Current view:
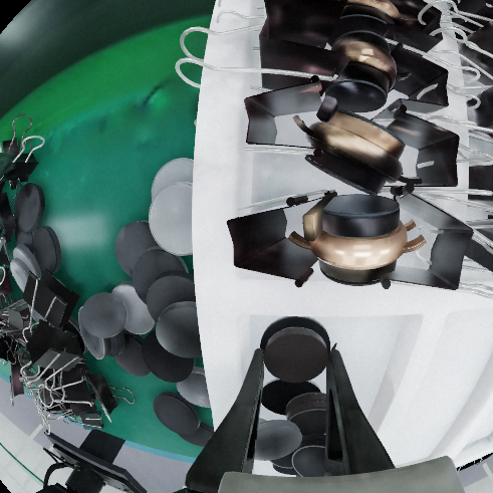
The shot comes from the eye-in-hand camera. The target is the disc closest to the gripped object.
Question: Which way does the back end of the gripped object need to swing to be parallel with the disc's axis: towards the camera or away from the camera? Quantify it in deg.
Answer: 0 deg
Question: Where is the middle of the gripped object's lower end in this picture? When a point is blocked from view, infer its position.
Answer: (295, 352)
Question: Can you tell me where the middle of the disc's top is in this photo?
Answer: (295, 349)
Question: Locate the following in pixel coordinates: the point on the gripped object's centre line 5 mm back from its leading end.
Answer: (296, 358)
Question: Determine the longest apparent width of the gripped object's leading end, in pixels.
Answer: 61 px
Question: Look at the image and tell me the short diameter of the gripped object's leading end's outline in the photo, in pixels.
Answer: 48 px
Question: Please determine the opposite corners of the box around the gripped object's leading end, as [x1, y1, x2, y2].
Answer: [265, 326, 326, 374]
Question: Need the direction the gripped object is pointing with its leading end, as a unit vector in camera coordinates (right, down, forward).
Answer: [0.05, -0.25, 0.97]
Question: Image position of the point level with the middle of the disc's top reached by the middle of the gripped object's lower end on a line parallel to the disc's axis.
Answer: (295, 349)
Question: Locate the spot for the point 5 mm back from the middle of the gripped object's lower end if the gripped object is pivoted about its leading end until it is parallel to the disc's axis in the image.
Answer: (296, 358)
